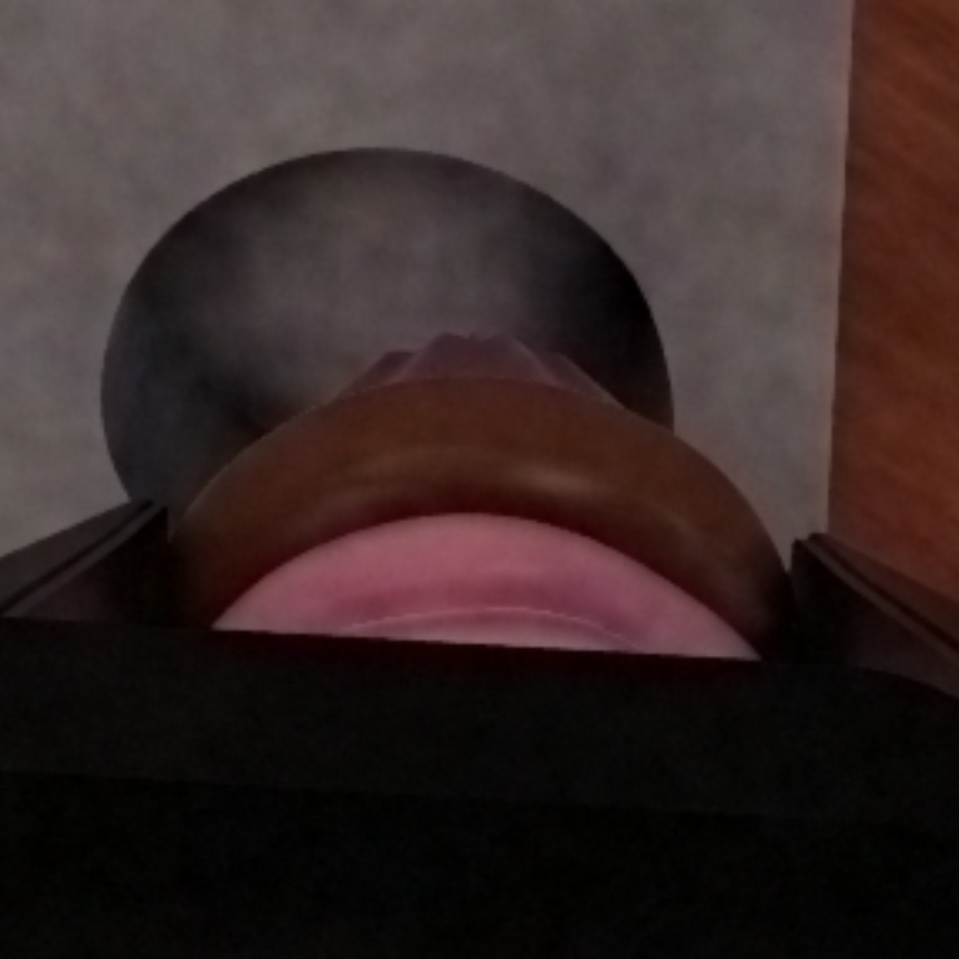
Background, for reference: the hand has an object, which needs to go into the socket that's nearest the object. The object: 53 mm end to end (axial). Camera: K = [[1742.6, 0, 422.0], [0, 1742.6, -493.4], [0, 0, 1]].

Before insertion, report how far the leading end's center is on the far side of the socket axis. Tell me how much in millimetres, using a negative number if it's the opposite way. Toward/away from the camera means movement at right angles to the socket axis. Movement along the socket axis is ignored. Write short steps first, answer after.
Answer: Leading end at (475, 454), socket at (386, 407)
Gap along the axis ≈ 5.8 mm
Pushed straight in, it lands at (476, 408)
Its miss has a component of 5.5 px nearer to the camera
Scale that way ≈ 9.24 px/mm
Offset = 5.5 / 9.24 = 0.6 mm
Answer: -0.6
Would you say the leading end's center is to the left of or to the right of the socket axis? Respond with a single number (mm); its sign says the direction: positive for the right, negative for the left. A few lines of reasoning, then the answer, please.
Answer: Leading end at (475, 454), socket at (386, 407)
Gap along the axis ≈ 5.8 mm
Pushed straight in, it lands at (476, 408)
Its miss has a component of 89.2 px to the right
Scale that way ≈ 10.7 px/mm
Offset = 89.2 / 10.7 = 8.3 mm
Answer: 8.3
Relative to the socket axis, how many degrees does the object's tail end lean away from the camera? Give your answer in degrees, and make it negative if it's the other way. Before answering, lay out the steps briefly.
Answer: If it were straight, the object would be seen about 41° from end-on
It's seen about 42° from end-on
Its tail end leans 42 - 41 = 1° further from the camera, so its leading end points nearer to the camera
Answer: 1
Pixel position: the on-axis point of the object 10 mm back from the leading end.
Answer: (474, 544)
